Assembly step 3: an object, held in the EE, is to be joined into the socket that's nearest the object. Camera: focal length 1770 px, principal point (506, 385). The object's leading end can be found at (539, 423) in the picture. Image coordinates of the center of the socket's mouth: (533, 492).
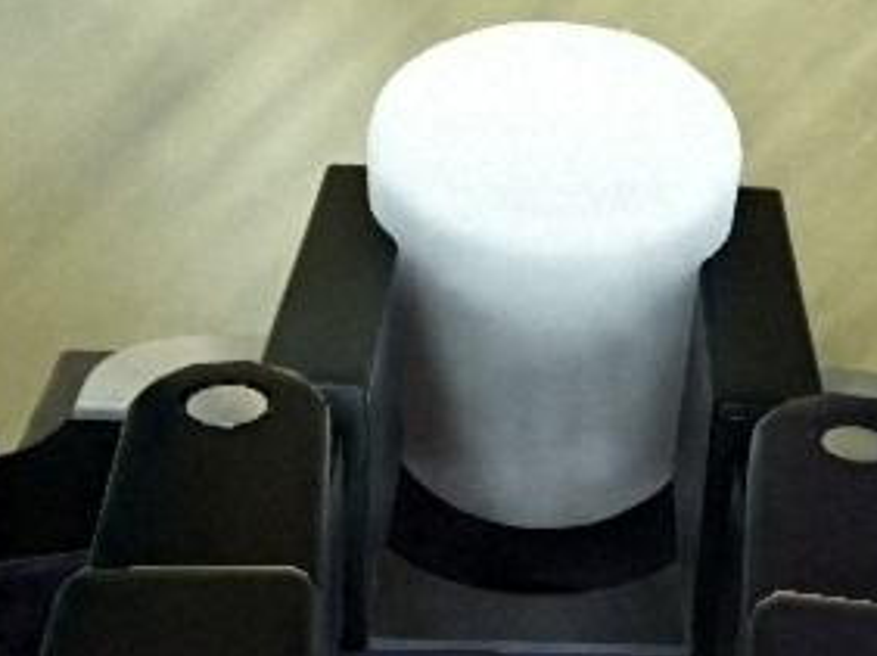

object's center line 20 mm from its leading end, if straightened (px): (549, 208)
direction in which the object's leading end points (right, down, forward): [-0.02, 0.71, 0.70]

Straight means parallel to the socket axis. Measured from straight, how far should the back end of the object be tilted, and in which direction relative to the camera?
16°, away from the camera

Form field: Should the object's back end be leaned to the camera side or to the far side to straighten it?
The back end should be leaned 16° to the far side.
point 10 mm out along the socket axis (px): (538, 389)
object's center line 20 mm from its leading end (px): (548, 244)
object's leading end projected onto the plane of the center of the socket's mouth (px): (536, 464)
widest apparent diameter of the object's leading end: 306 px
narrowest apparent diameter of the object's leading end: 217 px
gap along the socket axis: 4 mm

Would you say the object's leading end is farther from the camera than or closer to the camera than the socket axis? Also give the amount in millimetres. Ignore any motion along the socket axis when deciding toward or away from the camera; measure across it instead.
5 mm farther

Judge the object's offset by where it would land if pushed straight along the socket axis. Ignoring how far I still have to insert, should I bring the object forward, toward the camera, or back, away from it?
I should bring it forward.
